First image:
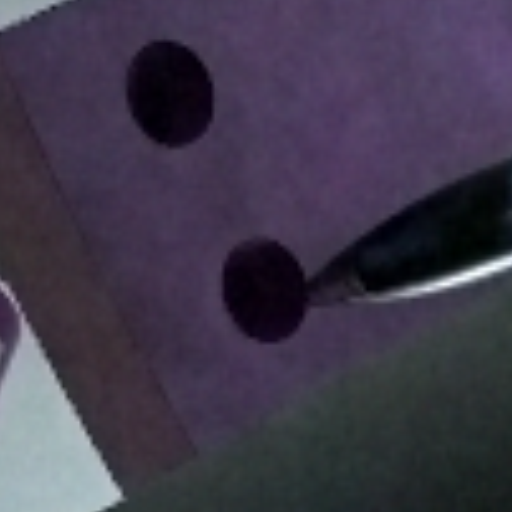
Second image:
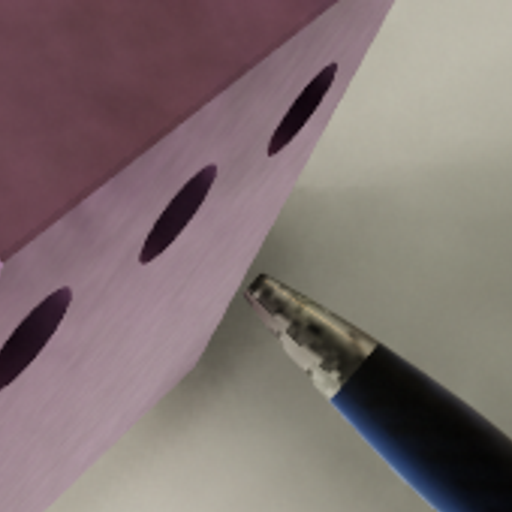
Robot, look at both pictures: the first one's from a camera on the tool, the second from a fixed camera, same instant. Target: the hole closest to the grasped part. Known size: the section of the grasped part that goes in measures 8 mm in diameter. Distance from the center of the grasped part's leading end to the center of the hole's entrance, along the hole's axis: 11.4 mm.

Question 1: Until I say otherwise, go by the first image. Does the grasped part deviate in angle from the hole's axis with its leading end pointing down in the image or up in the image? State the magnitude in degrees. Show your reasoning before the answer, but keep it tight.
Leading end at x=313, y=293
30 mm back along its center line: x=464, y=232
If it were straight, that would be at x=454, y=255
The difference has a component of 19.4 px up in the image
At about 9.33 px/mm, that's 19.4 / 9.33 = 2.1 mm
Its back end leans asin(2.1 / 30) = 4° that way, so its leading end points down in the image
=> Down, 4 degrees
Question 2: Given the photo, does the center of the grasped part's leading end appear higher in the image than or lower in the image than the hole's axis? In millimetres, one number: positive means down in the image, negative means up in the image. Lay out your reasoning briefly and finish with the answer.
Leading end at x=313, y=293, hole at x=265, y=289
Gap along the axis ≈ 11.4 mm
Pushed straight in, it lands at x=268, y=305
Its miss has a component of 15.9 px down in the image
Scale that way ≈ 8.08 px/mm
Offset = 15.9 / 8.08 = 2.0 mm
=> 2.0
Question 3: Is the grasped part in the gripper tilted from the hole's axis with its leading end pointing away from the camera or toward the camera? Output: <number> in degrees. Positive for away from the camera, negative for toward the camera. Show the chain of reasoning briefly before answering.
Leading end at x=313, y=293
30 mm back along its center line: x=464, y=232
If it were straight, that would be at x=454, y=255
The difference has a component of 17.3 px away from the camera
At about 6.89 px/mm, that's 17.3 / 6.89 = 2.5 mm
Its back end leans asin(2.5 / 30) = 5° that way, so its leading end points toward the camera
=> -5
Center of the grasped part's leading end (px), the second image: x=252, y=283
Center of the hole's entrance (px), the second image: x=178, y=214
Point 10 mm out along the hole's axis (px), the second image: x=249, y=271
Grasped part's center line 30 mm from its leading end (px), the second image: x=461, y=464
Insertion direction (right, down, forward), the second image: [-0.77, -0.63, 0.05]
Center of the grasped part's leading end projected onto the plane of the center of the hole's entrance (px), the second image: x=170, y=218
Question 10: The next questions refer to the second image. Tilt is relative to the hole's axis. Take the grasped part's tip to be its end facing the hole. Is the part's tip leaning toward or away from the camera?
It's leaning toward the camera.
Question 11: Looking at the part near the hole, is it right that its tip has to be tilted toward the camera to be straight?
No
